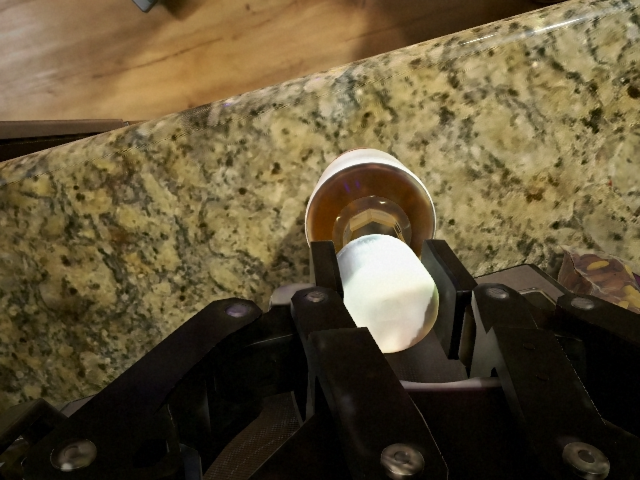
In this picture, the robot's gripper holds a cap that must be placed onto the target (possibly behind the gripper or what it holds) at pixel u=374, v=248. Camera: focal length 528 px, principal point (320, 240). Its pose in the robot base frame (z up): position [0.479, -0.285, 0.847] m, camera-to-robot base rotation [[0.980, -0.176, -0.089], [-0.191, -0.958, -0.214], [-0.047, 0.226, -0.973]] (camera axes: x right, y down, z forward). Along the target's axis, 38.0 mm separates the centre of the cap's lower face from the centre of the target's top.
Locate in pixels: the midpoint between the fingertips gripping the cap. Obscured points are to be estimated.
(374, 266)
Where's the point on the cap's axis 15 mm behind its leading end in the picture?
(382, 298)
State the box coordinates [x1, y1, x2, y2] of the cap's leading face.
[328, 234, 420, 319]
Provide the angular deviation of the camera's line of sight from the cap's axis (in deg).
26
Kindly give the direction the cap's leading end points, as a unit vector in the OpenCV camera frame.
[-0.06, -0.34, 0.94]
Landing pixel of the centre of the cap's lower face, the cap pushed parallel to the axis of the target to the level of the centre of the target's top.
(369, 249)
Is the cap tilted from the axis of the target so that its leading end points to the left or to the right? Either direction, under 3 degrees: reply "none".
Left
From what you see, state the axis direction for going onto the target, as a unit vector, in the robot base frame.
[0.00, 0.00, -1.00]
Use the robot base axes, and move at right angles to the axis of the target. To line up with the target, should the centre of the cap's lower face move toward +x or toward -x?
+x
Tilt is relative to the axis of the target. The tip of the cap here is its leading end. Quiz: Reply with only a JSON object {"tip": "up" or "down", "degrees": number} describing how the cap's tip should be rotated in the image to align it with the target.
{"tip": "down", "degrees": 7}
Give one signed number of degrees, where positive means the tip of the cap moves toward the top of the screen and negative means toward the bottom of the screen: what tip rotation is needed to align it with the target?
-7
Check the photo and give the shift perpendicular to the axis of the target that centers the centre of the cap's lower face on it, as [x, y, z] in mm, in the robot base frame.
[2.1, 0.0, 0.0]
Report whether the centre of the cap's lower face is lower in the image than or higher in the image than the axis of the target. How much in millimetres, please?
0 mm
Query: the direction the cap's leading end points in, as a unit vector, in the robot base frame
[-0.08, 0.13, -0.99]
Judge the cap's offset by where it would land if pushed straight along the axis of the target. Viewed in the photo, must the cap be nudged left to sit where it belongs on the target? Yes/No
No
